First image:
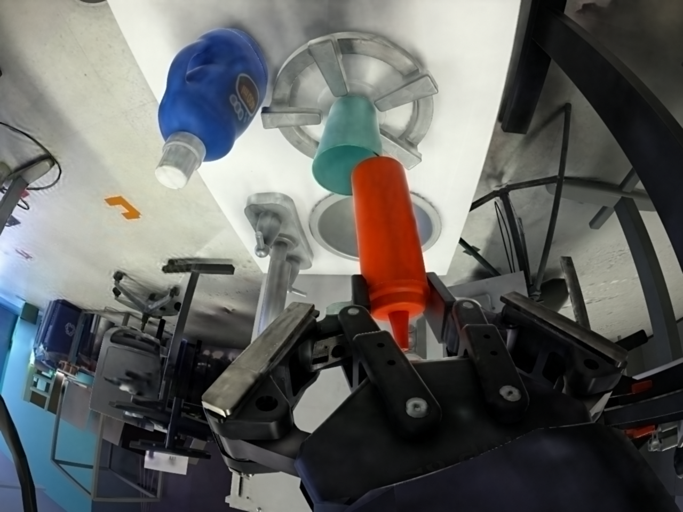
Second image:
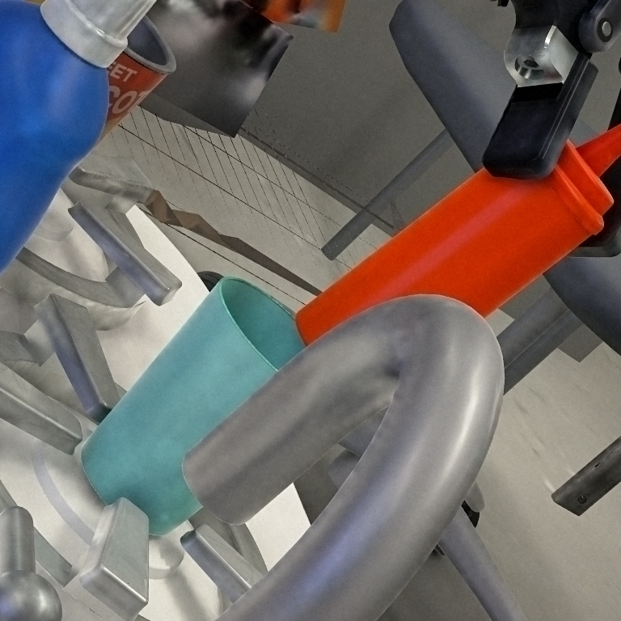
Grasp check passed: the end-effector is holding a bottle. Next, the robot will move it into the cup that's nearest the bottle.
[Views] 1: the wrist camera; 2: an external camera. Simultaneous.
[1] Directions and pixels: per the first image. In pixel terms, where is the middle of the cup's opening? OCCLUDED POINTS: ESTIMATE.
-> [348, 172]
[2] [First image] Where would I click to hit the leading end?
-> [378, 174]
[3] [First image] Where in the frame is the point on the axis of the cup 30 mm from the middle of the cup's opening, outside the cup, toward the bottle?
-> [345, 207]
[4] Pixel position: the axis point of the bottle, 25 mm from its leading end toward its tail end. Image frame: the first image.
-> [382, 204]
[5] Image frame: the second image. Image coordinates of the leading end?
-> [331, 361]
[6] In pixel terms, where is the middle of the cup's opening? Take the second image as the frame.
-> [281, 338]
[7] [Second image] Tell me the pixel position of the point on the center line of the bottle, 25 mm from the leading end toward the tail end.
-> [397, 309]
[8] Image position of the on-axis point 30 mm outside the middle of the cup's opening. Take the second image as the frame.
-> [353, 268]
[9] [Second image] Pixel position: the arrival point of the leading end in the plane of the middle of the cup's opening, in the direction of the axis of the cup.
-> [325, 366]
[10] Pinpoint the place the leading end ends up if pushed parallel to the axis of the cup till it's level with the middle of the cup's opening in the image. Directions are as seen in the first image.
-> [378, 172]
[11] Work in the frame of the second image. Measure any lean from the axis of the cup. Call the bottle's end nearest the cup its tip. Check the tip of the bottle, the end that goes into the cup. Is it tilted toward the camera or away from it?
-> Toward the camera
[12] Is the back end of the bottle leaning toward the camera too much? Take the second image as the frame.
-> No
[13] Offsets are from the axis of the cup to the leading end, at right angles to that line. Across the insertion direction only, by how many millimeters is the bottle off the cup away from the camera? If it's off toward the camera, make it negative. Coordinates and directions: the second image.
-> +12 mm
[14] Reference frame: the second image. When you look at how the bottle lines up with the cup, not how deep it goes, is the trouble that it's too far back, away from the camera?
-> Yes
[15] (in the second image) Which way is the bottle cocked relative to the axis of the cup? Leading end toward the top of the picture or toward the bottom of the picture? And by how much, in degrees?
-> 6 degrees up
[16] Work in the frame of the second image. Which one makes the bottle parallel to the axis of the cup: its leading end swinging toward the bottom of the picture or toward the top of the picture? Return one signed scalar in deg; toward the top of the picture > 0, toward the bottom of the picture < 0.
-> -6
